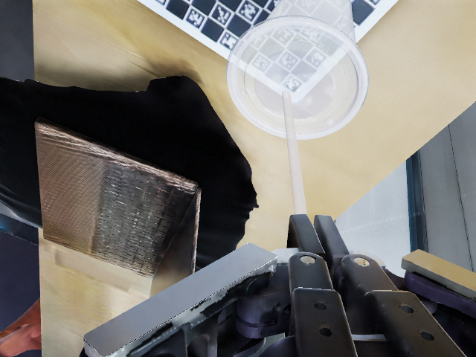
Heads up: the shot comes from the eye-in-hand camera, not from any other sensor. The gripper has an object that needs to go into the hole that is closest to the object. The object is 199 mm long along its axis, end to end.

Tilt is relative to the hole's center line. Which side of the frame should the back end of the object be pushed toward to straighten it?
Left
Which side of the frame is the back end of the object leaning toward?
Right
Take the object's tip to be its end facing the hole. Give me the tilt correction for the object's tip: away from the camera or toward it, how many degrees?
Toward the camera, 8.8°
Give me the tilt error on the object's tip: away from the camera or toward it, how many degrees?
Away from the camera, 8.8°
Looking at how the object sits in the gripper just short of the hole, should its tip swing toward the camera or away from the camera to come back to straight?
Its tip should swing 8.8° toward the camera.
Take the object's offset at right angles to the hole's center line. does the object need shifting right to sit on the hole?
yes
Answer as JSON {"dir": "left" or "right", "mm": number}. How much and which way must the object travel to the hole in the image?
{"dir": "right", "mm": 3.4}
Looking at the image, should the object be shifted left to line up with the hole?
No
